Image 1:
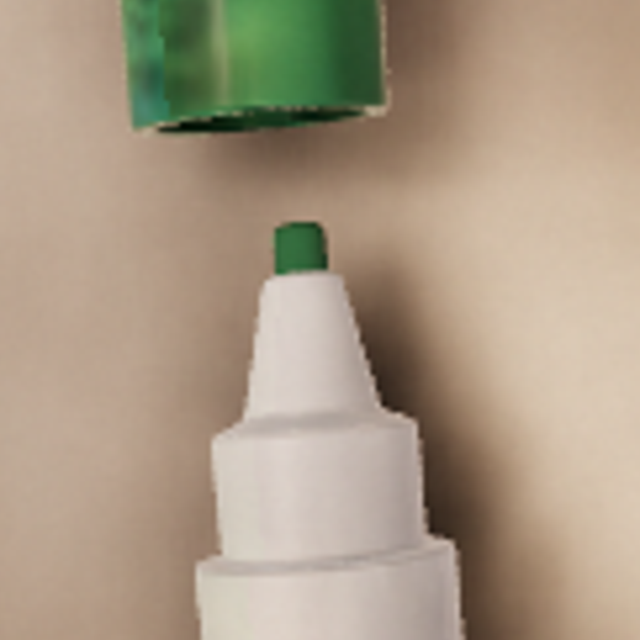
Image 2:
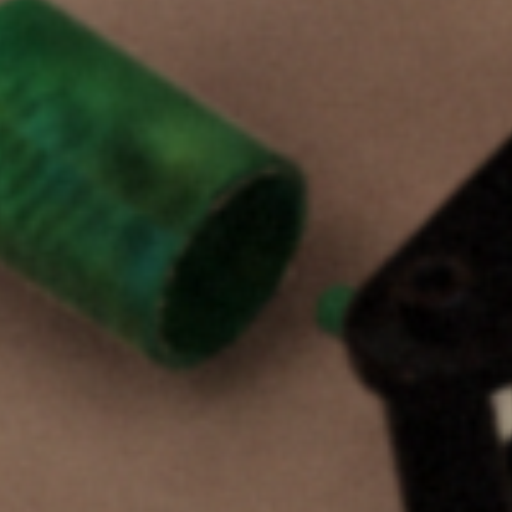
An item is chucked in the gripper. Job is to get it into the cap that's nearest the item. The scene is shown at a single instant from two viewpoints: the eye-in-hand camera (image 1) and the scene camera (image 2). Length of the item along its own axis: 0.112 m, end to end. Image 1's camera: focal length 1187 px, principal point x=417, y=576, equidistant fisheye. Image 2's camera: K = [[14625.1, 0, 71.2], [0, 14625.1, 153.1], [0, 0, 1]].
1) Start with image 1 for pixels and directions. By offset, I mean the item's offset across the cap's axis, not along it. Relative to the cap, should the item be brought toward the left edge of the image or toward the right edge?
It should be brought toward the left edge.
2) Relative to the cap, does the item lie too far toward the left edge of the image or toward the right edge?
It lies too far toward the right edge.
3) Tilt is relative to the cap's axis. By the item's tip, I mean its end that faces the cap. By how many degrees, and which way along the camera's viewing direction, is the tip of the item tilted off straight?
10.1° away from the camera
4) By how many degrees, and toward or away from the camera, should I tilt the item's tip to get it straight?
10.1 degrees, toward the camera.
